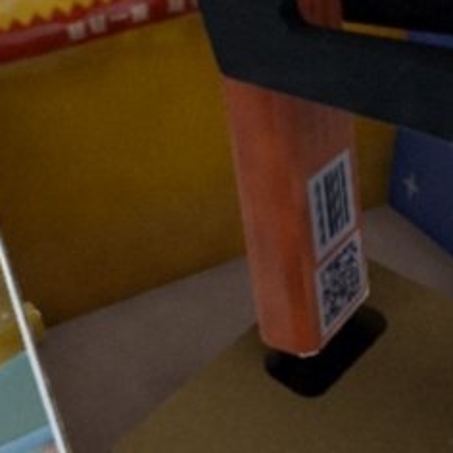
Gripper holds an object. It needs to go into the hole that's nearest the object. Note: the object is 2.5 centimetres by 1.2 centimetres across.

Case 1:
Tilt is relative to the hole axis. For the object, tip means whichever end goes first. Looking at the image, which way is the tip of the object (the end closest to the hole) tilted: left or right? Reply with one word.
right
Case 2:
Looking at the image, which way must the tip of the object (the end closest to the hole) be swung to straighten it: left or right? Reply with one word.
left
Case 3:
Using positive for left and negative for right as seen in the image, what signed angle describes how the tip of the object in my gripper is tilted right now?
-5°
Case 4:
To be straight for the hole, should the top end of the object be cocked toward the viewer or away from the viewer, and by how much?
Toward the viewer, 10°
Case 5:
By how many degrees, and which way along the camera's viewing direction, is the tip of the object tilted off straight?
10° toward the camera
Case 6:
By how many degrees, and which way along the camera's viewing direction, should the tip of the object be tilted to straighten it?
10° away from the camera
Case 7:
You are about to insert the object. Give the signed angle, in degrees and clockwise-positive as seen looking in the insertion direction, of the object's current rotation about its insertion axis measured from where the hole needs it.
-8°
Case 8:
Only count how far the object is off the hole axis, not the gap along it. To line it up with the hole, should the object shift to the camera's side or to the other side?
the camera's side
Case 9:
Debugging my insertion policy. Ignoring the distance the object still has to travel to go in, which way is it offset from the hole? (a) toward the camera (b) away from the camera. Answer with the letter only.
b
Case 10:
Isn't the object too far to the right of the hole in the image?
No
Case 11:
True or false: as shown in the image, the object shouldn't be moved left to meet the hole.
True
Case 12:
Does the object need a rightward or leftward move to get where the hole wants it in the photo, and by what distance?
Rightward, 1.8 mm
